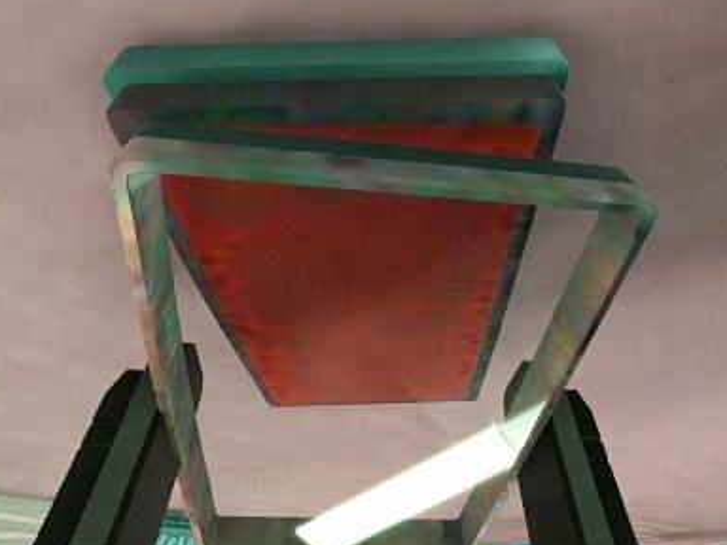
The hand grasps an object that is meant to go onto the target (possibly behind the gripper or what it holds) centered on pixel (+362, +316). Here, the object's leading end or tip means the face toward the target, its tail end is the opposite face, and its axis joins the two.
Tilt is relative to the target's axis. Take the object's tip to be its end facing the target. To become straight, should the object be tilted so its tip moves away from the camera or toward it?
It should be tilted so its tip moves toward the camera.
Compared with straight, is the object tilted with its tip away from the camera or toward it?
It's tilted with its tip away from the camera.
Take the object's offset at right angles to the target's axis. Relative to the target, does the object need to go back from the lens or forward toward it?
Forward toward the lens, 6 mm.
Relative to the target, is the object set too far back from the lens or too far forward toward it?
Too far back from the lens, 6 mm.
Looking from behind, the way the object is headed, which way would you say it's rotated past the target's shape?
Clockwise.
